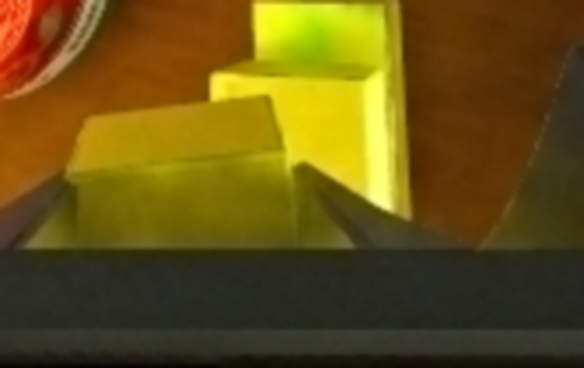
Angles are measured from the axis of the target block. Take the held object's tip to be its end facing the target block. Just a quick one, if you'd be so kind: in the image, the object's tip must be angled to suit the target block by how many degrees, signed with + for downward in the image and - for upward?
+7°

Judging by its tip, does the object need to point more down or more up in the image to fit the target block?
down

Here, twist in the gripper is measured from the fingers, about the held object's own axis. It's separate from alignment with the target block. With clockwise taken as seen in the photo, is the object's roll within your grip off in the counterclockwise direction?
Yes

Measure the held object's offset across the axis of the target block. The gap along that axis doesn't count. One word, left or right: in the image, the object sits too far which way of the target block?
left

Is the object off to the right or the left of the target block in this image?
The left

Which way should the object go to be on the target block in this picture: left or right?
right

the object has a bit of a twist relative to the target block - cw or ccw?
ccw

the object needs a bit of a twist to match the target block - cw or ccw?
cw

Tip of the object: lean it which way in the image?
Right

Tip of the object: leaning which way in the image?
Left

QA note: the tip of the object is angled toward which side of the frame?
Left
